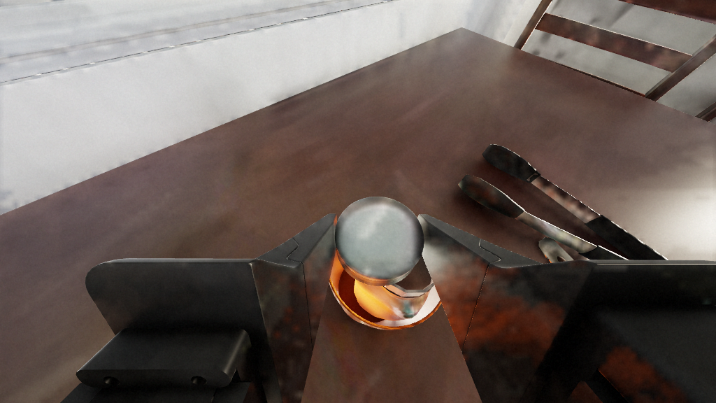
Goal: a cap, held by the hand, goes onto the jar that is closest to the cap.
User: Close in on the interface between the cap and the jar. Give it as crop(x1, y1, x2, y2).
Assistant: crop(230, 140, 460, 370)
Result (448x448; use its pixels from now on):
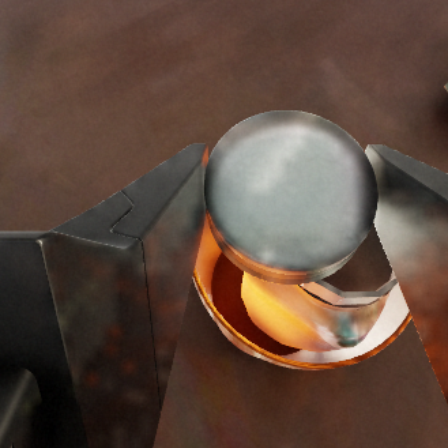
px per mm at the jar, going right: 3.7
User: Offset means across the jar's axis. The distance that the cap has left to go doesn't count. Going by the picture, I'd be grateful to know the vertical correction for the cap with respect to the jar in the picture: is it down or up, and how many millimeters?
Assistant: Down, 5.2 mm
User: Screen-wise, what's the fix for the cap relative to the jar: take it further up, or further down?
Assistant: Take it further down on the screen.
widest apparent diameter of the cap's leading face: 163 px
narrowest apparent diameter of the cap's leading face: 150 px
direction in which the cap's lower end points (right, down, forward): [-0.02, 0.55, 0.84]
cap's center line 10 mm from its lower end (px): [289, 185]
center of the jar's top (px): [349, 227]
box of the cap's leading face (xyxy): [205, 132, 366, 285]
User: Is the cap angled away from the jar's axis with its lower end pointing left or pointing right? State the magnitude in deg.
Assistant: right, 4°
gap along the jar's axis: 4.2 mm
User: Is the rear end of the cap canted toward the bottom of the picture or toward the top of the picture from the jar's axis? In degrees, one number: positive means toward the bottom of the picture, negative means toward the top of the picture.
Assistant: 1
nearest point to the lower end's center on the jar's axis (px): [353, 222]
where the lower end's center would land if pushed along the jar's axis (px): [283, 207]
